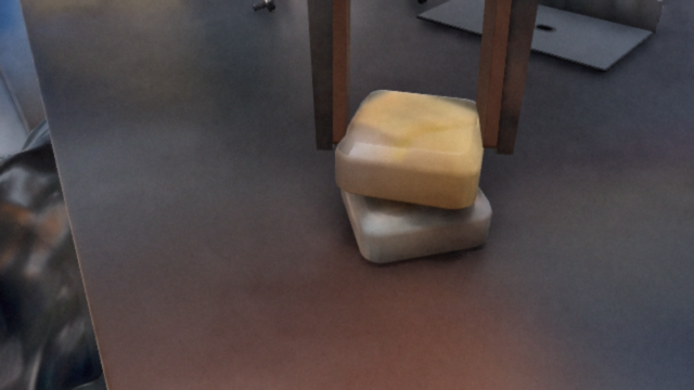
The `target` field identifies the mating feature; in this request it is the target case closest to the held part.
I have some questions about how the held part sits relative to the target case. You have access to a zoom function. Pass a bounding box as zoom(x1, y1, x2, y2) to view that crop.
zoom(280, 0, 570, 290)
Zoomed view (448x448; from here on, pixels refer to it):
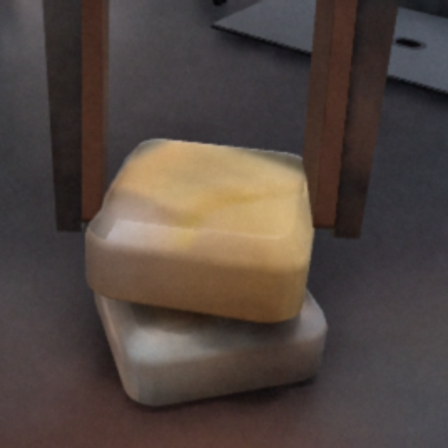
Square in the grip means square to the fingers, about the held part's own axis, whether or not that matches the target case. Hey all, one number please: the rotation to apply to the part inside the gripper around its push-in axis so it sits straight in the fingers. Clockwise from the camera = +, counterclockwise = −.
-11.9°
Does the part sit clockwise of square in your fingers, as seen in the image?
Yes
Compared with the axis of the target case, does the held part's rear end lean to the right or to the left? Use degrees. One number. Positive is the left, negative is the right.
-0.3
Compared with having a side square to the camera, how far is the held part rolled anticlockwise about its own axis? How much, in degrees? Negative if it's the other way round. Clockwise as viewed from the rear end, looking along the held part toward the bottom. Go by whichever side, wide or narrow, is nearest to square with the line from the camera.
-7.8
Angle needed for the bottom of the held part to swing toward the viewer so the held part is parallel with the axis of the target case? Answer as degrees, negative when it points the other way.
-2.6
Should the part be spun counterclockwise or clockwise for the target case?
Counterclockwise
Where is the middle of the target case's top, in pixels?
(205, 270)
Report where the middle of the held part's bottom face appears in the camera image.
(205, 255)
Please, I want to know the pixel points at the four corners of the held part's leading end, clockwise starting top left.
(131, 195), (315, 218), (299, 331), (78, 297)
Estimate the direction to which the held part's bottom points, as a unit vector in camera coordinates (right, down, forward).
[0.01, 0.81, 0.58]
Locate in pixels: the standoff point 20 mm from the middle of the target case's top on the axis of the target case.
(211, 164)
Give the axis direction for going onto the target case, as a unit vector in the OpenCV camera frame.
[0.02, 0.79, 0.62]
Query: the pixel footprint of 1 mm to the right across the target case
6.0
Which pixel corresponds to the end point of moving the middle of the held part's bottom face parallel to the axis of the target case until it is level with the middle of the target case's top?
(203, 272)
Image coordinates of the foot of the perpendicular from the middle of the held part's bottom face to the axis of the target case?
(206, 253)
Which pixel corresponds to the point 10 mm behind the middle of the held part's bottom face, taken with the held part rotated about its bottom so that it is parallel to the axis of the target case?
(208, 203)
